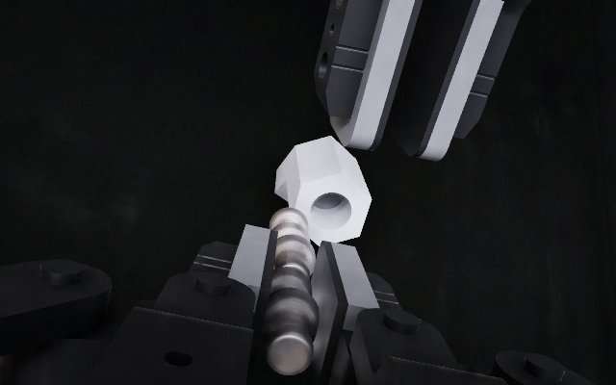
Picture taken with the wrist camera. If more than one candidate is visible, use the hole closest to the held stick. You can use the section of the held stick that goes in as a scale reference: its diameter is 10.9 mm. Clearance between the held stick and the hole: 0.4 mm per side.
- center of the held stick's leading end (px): (288, 225)
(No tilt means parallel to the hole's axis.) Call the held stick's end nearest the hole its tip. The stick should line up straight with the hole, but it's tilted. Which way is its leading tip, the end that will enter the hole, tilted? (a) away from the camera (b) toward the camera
a
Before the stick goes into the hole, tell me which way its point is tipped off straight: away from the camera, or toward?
Away
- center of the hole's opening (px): (331, 211)
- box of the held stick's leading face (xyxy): [269, 207, 308, 244]
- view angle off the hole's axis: 26 degrees
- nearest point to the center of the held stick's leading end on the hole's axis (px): (332, 215)
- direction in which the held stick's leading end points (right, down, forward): [-0.03, -0.20, 0.98]
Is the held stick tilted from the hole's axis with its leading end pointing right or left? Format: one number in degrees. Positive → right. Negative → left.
0
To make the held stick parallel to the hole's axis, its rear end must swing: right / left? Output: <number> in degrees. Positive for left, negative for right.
0
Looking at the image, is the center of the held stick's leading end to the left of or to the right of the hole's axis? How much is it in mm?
left, 12 mm
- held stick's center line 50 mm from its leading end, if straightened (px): (298, 335)
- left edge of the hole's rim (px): (310, 214)
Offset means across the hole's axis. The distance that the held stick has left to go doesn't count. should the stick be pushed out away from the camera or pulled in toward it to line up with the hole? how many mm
pulled in toward the camera, 1 mm
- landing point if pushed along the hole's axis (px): (288, 221)
